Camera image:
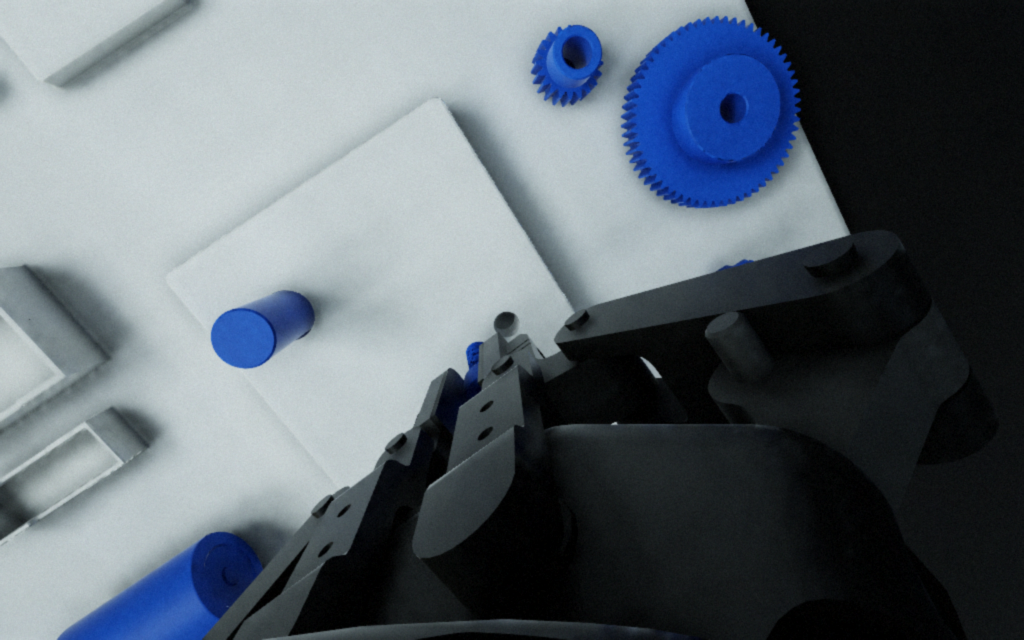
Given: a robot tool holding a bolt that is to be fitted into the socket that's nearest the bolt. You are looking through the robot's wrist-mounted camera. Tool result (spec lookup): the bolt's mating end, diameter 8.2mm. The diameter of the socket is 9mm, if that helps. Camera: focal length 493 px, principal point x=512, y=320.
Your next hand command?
Swing the bolt's tail end 3° left and 11° up in the image, pivoting on its leading end. Move the bolt 11 mm right and 8 mm up in the image. Then guide it straight in.

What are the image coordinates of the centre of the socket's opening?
x=507, y=324

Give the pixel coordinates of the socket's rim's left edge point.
x=494, y=324

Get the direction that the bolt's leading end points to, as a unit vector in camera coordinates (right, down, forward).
[-0.17, -0.37, 0.91]

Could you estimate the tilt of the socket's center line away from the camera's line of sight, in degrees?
13°

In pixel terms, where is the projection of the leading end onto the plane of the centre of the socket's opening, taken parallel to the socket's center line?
x=476, y=347

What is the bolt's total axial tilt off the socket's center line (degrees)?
11°
